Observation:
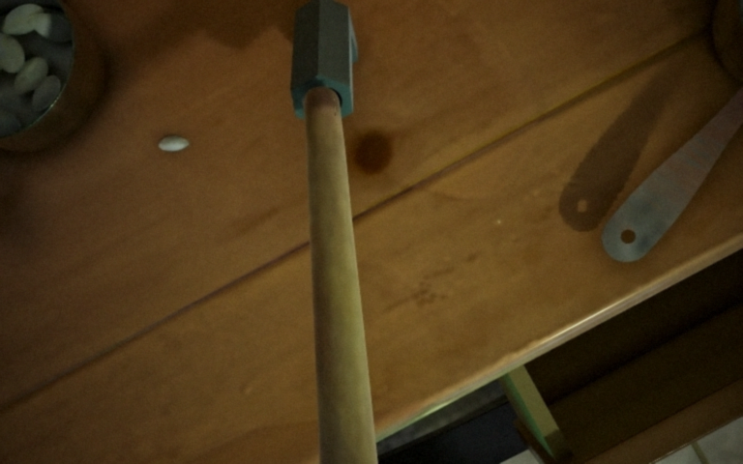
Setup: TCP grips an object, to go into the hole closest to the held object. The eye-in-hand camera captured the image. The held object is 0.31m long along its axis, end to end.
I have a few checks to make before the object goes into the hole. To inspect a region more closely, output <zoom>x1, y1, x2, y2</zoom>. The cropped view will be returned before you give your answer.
<zoom>220, 20, 400, 200</zoom>
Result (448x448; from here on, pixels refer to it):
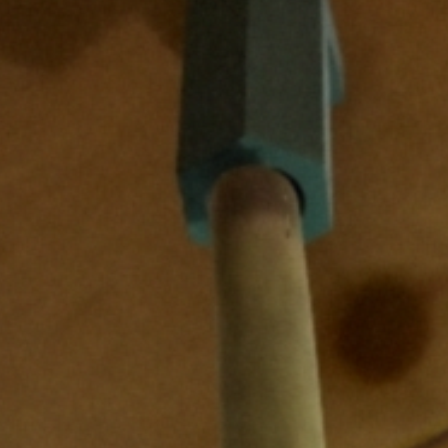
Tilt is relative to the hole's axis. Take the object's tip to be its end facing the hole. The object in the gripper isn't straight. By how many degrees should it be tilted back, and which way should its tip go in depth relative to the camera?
3°, tip toward the camera
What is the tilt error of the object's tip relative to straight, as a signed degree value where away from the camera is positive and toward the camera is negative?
+3°
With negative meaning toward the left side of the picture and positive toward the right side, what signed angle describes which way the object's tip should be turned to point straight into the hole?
+3°
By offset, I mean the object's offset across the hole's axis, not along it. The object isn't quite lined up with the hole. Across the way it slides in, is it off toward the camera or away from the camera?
toward
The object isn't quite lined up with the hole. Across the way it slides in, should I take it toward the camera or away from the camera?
away
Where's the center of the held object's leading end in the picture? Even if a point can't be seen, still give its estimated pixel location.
(252, 190)
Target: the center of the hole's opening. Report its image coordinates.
(255, 203)
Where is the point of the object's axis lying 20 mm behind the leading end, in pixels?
(260, 288)
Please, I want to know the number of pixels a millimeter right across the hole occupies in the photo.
7.4
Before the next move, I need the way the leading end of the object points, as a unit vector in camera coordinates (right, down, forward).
[-0.10, -0.73, 0.67]
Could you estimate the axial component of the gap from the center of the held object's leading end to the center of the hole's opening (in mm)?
5.4
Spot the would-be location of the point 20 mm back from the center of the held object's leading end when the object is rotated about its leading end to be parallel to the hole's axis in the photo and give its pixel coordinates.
(250, 294)
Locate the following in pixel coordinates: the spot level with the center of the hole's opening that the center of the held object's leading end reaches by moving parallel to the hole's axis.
(252, 164)
